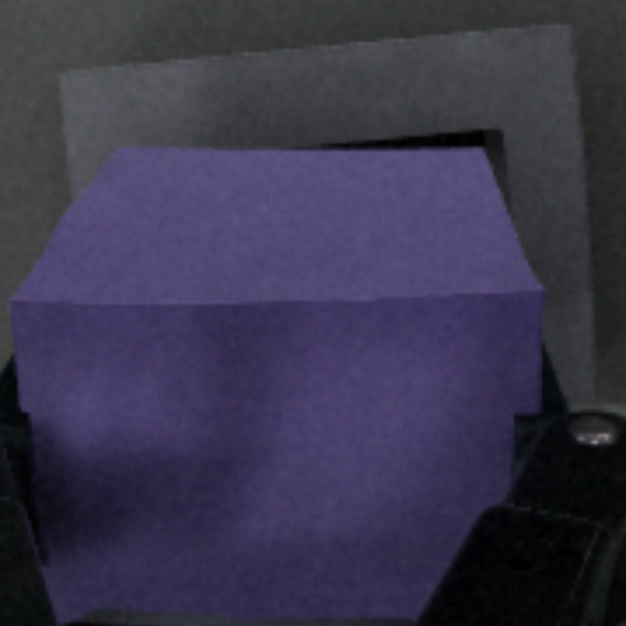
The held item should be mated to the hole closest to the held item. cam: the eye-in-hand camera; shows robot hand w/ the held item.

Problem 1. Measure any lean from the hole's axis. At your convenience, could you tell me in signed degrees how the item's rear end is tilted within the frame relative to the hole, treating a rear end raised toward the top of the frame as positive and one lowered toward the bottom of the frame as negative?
-9°
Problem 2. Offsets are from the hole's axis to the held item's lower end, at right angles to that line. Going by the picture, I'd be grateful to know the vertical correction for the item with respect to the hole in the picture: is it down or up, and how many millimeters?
Down, 2.6 mm
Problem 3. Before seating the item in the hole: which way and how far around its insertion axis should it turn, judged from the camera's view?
counterclockwise 5°
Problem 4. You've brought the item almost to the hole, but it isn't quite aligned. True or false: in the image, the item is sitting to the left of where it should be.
True
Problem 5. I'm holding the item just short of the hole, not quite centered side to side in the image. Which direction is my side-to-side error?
Leftward.
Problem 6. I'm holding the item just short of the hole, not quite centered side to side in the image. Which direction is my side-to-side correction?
Rightward.
